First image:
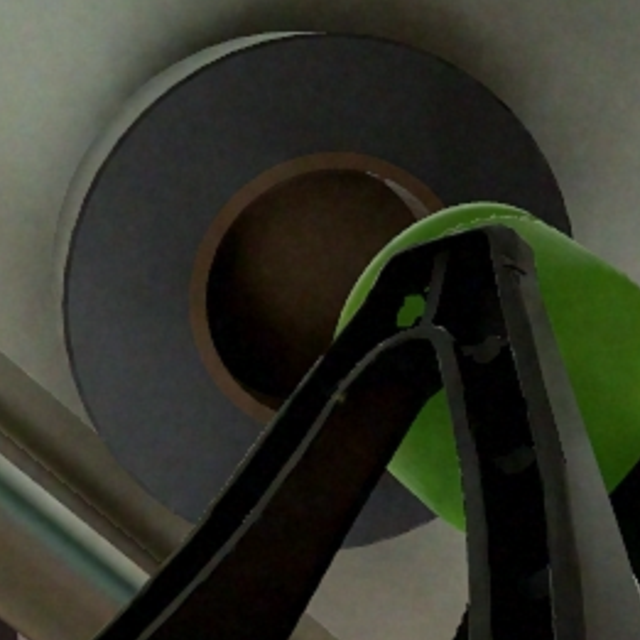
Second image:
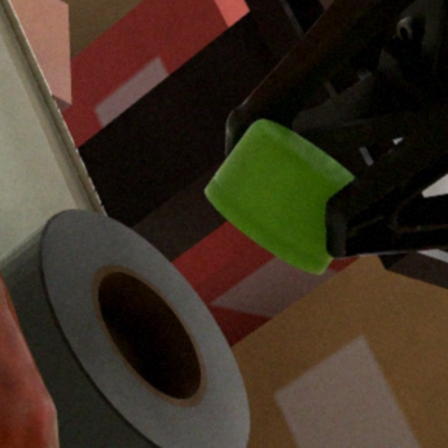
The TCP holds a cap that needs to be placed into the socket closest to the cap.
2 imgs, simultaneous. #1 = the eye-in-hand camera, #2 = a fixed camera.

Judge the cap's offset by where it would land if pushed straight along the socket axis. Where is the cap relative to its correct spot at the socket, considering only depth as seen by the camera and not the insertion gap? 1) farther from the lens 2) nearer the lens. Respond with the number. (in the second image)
2

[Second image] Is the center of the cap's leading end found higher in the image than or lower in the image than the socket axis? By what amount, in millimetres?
Higher, 3.7 mm

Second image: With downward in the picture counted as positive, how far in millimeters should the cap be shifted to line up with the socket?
+3.7 mm

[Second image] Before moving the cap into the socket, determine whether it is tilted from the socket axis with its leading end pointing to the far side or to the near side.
Near side

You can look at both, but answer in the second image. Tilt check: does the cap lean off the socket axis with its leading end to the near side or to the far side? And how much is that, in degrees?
Near side, 9°

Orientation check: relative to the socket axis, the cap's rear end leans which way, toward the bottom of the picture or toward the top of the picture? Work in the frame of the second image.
Up
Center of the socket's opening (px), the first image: [334, 295]
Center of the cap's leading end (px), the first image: [455, 334]
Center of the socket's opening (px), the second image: [150, 334]
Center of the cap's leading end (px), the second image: [263, 232]
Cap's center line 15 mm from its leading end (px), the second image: [305, 173]
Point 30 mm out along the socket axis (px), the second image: [255, 259]
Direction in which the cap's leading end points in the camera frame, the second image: [-0.56, 0.79, 0.22]
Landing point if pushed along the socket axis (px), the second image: [135, 324]
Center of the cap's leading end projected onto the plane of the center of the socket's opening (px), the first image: [368, 282]

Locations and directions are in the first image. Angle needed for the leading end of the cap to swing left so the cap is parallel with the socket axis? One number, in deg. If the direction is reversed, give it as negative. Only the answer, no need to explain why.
-14

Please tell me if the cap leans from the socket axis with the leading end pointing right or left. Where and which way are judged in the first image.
Left

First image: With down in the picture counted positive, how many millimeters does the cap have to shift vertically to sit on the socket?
1.5 mm
